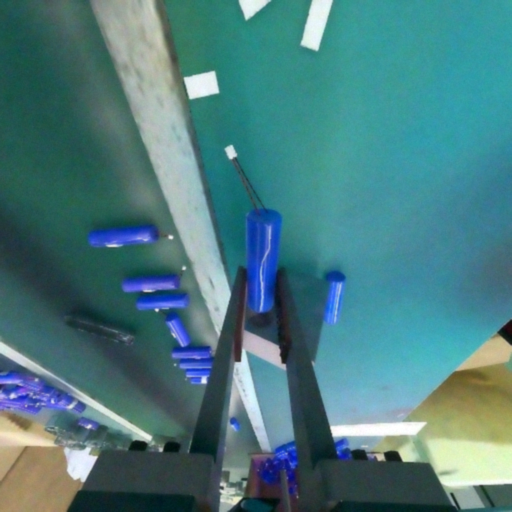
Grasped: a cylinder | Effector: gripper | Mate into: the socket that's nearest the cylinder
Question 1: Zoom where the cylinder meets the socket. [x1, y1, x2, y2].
[190, 230, 320, 360]
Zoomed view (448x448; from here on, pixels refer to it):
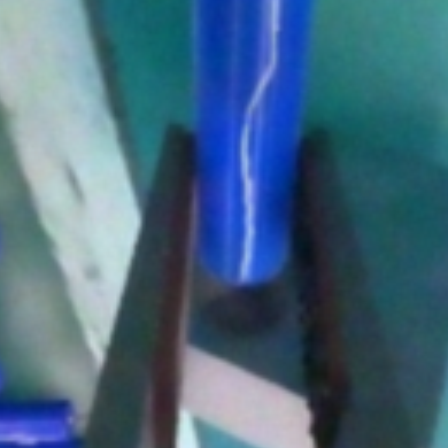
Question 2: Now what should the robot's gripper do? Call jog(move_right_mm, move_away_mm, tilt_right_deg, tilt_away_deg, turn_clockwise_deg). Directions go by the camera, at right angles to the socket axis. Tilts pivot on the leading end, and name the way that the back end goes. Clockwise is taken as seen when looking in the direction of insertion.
jog(1.0, -2.8, 3, 1, 0)
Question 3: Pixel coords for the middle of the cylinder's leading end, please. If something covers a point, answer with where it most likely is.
(242, 251)
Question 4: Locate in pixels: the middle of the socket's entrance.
(241, 295)
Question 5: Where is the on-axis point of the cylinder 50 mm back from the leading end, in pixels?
(250, 46)
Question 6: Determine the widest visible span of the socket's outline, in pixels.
96 px
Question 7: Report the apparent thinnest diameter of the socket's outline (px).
79 px
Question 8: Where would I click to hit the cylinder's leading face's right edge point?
(286, 256)
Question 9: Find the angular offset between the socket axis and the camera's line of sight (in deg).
37°
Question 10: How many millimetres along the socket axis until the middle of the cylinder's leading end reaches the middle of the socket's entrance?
10.2 mm
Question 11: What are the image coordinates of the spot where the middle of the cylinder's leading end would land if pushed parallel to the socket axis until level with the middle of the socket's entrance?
(238, 283)
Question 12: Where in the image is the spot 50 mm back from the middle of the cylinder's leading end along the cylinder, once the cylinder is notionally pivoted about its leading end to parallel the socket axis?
(268, 45)
